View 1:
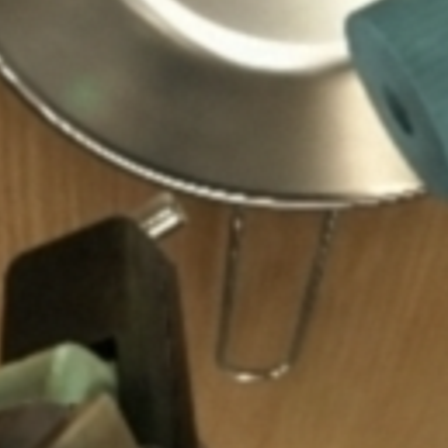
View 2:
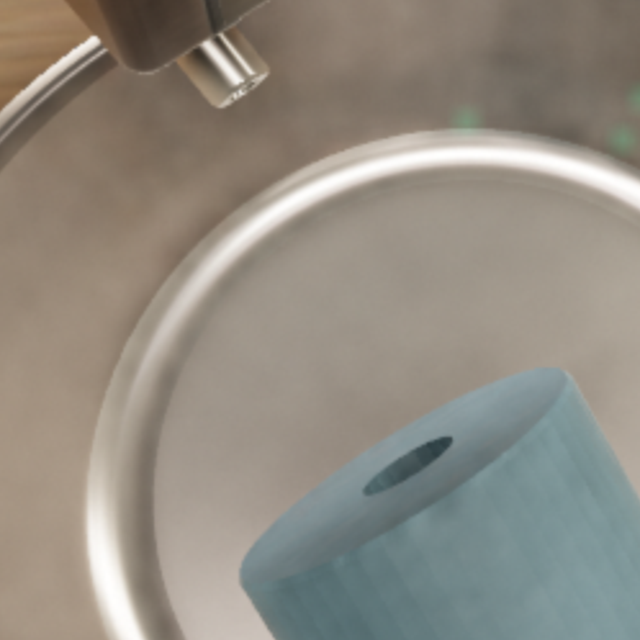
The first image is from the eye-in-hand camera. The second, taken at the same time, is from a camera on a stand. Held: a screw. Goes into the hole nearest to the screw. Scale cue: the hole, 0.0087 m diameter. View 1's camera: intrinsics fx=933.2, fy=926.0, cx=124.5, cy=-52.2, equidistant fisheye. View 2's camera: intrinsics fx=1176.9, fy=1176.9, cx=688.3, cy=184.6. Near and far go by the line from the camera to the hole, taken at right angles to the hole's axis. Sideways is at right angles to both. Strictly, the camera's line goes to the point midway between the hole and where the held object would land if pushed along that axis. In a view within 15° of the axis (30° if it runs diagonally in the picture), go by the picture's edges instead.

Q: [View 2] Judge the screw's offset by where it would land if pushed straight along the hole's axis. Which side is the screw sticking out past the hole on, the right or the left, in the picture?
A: right

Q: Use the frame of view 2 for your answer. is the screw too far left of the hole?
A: no

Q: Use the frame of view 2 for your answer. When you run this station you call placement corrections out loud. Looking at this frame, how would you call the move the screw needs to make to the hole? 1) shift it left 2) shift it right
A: 1

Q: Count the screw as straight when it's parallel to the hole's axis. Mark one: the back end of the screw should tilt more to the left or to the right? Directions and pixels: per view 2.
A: right

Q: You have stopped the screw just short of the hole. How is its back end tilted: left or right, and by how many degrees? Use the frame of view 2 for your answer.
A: Left, 9°

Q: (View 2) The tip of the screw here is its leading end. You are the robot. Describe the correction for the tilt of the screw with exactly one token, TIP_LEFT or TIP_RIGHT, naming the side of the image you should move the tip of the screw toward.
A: TIP_LEFT
